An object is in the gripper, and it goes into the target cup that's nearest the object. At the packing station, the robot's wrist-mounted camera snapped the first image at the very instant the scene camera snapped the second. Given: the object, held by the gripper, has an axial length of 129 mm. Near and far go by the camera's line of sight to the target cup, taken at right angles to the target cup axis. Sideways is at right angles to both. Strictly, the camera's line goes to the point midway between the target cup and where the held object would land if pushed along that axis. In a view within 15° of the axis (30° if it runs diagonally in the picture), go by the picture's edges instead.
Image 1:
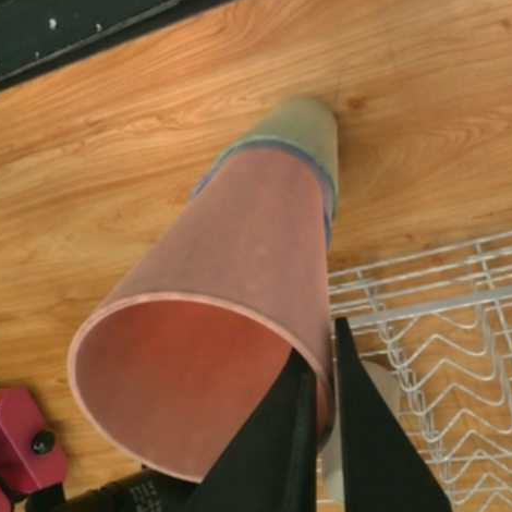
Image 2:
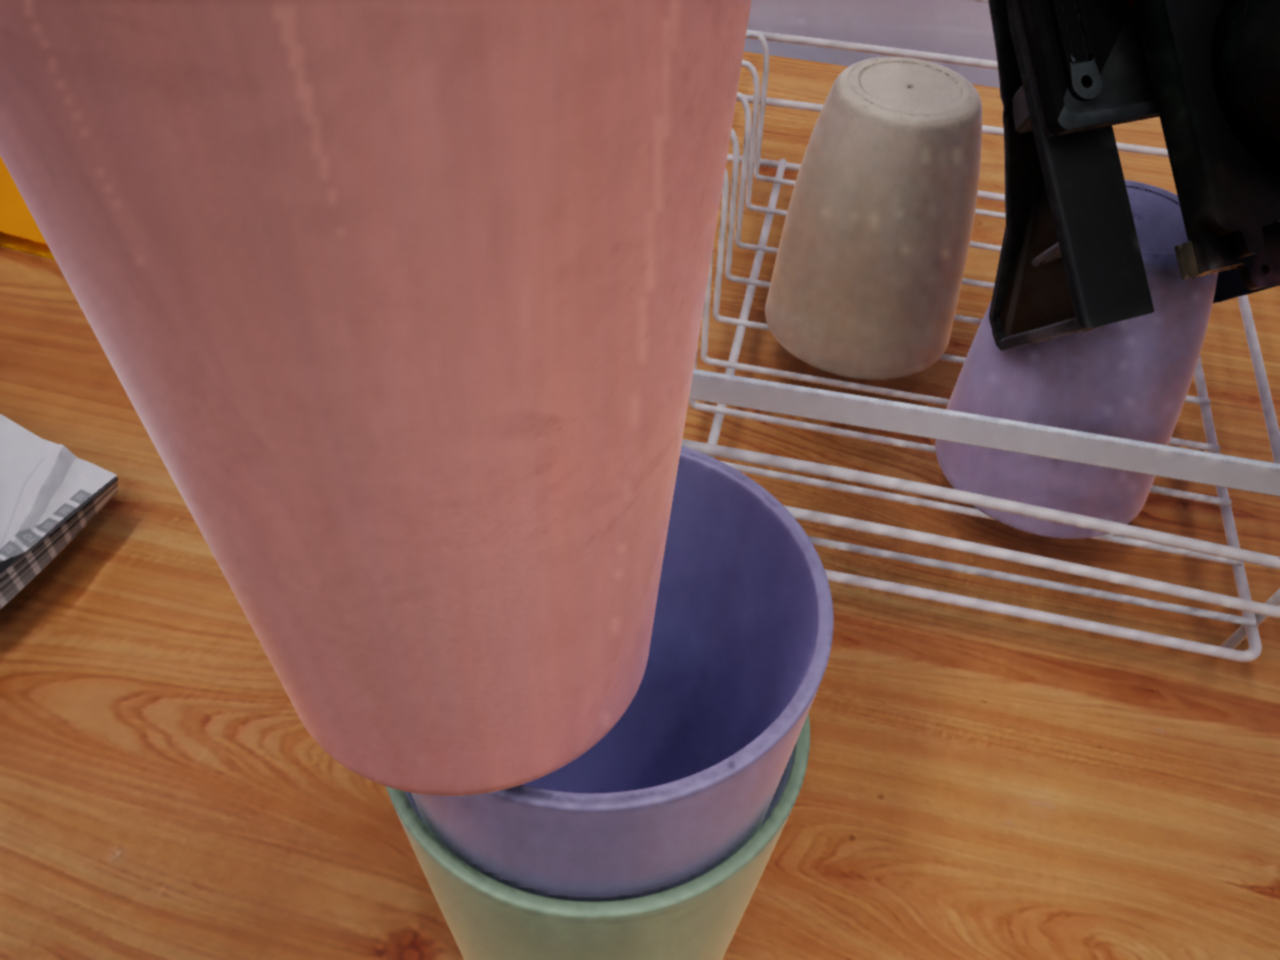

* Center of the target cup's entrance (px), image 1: [256, 228]
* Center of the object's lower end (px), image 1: [267, 195]
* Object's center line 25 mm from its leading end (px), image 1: [259, 220]
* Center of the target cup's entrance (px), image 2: [595, 593]
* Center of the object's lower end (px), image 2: [472, 650]
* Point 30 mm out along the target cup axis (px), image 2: [595, 477]
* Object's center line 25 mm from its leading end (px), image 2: [456, 547]
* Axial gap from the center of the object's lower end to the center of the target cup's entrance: 2.9 mm
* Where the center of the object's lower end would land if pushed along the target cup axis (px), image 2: [473, 660]
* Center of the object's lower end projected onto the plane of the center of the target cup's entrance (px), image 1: [269, 193]
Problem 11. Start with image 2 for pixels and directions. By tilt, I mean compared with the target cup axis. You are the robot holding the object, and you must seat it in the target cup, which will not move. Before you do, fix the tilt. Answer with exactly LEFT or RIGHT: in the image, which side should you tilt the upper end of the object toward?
RIGHT
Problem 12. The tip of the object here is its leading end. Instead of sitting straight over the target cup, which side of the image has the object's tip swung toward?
Right
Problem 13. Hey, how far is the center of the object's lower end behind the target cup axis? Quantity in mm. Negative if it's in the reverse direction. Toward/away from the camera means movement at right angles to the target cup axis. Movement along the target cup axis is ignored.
-13.4
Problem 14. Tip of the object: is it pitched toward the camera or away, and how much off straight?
Toward, 3°
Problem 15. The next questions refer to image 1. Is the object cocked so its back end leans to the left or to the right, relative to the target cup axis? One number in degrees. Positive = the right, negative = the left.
4
